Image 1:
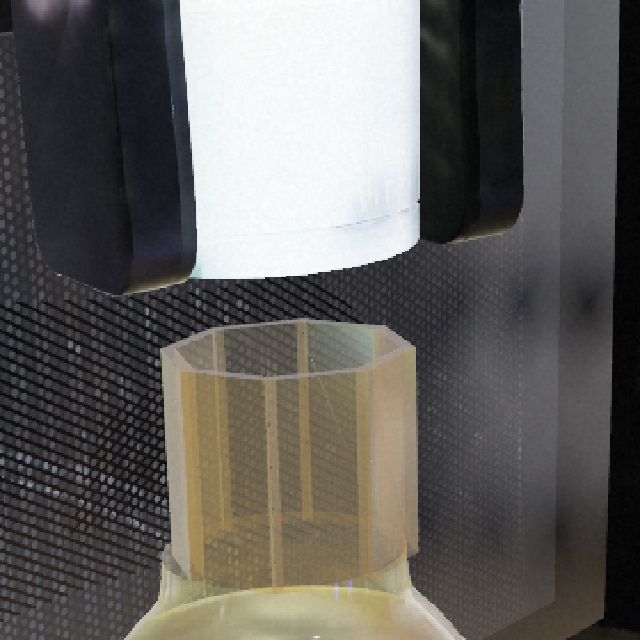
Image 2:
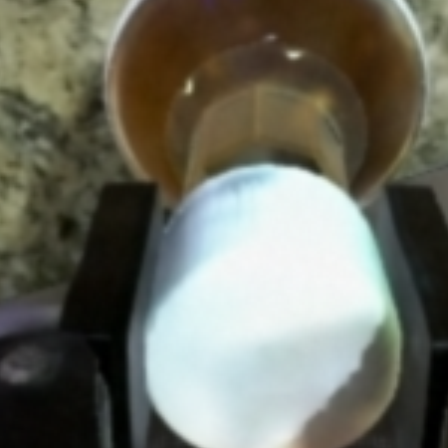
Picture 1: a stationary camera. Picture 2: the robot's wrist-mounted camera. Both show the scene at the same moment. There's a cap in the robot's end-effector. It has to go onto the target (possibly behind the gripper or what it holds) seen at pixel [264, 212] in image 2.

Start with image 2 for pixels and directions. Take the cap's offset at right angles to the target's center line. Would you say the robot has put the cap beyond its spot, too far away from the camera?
Yes
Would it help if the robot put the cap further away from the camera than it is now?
No
